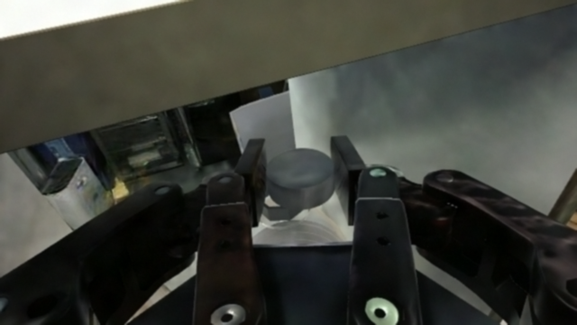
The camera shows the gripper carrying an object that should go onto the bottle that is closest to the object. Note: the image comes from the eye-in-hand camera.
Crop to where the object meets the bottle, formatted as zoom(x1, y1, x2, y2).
zoom(230, 90, 390, 250)
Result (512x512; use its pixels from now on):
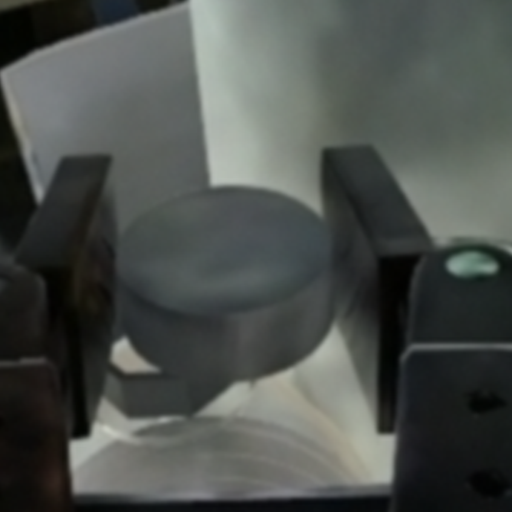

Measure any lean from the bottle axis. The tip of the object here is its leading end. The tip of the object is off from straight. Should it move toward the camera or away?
away

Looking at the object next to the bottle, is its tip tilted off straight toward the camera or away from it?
Its tip is tilted off toward the camera.

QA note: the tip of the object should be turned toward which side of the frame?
Right

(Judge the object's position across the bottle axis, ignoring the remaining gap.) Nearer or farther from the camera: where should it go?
farther

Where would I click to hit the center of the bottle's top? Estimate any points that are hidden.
x=158, y=320

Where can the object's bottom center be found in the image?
x=228, y=312

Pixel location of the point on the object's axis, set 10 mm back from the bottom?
x=223, y=250

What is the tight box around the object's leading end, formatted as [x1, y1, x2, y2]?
[124, 249, 334, 385]

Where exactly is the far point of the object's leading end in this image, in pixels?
x=215, y=251

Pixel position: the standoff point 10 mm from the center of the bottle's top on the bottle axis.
x=148, y=267

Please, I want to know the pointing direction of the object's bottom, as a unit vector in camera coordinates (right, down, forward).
[0.09, 0.82, 0.57]

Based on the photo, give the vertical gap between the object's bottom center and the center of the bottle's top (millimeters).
3.5

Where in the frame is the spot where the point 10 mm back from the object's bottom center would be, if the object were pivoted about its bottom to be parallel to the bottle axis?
x=221, y=256

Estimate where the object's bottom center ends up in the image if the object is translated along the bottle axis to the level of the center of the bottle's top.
x=230, y=330

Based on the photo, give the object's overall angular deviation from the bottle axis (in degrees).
7
